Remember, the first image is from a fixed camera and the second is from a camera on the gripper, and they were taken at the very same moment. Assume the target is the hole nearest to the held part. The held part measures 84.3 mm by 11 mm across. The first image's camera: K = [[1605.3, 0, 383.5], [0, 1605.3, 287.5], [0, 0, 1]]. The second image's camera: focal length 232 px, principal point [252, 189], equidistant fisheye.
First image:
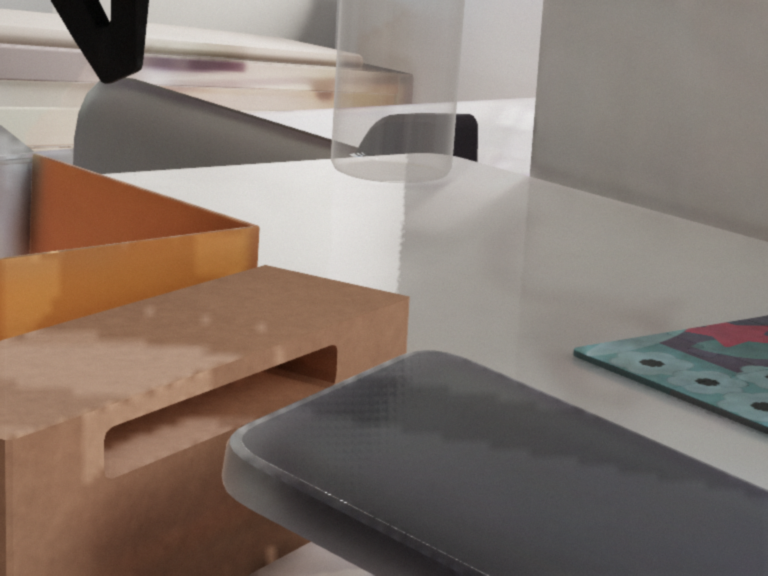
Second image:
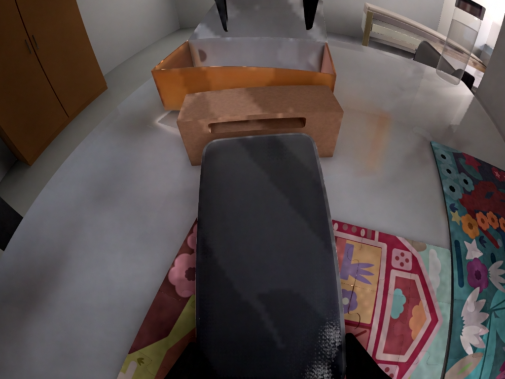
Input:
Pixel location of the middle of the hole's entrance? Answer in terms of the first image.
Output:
[231, 406]

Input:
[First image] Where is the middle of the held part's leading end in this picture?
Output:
[323, 405]

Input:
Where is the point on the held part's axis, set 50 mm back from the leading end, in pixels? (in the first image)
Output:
[514, 496]

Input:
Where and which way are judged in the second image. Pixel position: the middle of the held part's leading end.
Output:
[258, 138]

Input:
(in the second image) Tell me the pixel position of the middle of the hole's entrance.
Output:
[257, 124]

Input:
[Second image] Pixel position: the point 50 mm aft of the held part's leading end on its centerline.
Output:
[262, 198]

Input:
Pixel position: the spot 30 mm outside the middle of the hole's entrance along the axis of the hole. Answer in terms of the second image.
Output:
[259, 148]

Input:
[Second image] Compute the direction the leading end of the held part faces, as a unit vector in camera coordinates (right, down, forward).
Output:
[-0.04, -0.89, 0.46]

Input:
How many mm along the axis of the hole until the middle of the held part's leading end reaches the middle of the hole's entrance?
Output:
26.1 mm

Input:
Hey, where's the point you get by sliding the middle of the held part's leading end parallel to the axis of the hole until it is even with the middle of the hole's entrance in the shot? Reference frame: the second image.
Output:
[256, 118]

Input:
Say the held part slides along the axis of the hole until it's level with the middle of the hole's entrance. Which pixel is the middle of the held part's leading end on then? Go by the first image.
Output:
[230, 380]

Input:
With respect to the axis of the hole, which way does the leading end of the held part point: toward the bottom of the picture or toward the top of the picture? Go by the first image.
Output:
Up

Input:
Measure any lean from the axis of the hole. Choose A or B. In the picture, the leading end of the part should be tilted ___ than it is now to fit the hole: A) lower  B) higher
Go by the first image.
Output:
A

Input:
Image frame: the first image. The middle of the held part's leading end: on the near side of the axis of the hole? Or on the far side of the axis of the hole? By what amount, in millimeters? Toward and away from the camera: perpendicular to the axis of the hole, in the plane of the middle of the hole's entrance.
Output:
Near side, 2.9 mm

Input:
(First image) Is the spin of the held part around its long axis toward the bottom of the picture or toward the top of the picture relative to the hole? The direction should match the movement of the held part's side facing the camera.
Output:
Down

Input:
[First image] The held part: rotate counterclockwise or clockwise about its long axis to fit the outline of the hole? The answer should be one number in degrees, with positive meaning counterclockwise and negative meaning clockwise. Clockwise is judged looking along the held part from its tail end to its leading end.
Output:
-2

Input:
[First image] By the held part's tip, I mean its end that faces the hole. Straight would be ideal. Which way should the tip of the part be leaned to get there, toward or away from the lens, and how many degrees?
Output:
Away from the lens, 4°

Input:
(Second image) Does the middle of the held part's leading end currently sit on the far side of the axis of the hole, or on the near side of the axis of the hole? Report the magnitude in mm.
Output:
Near side, 6.5 mm

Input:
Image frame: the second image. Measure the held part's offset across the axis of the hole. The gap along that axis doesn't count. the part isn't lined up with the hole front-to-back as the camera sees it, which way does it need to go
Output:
back, away from the camera
